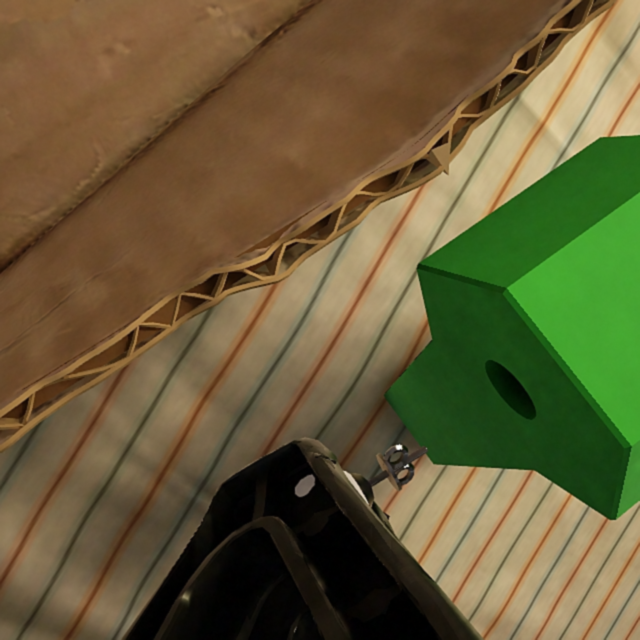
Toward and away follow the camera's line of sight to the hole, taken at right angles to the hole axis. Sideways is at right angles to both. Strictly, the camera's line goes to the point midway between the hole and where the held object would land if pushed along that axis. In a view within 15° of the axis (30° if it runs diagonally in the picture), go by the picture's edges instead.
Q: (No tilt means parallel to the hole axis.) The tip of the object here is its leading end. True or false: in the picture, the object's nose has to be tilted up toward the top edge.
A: True
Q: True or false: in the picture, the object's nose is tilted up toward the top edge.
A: False
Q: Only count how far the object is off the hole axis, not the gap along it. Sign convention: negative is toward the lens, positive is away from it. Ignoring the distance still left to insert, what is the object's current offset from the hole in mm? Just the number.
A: -3.9
